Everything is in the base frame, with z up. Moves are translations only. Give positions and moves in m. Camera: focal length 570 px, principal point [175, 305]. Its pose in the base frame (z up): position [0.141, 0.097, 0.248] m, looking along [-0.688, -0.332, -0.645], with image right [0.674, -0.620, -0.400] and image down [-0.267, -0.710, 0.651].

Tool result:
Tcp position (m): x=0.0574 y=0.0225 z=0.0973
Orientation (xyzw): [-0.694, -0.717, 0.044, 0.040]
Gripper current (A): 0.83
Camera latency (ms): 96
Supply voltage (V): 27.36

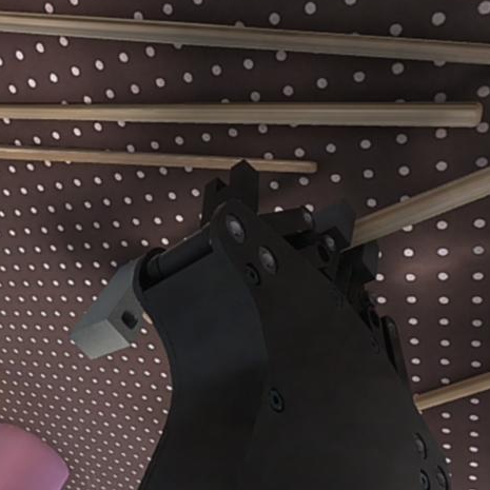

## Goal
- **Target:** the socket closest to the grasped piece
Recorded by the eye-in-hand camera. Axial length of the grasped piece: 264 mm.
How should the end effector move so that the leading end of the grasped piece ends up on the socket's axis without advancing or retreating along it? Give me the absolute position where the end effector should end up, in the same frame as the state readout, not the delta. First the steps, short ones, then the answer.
Now at x=0.0574 y=0.0225 z=0.0973
Move by x=0.0000 y=0.0006 z=-0.0025
x: 0.0574 + 0.0000 = 0.0574
y: 0.0225 + 0.0006 = 0.0231
z: 0.0973 - 0.0025 = 0.0948
Final answer: x=0.0574 y=0.0231 z=0.0948
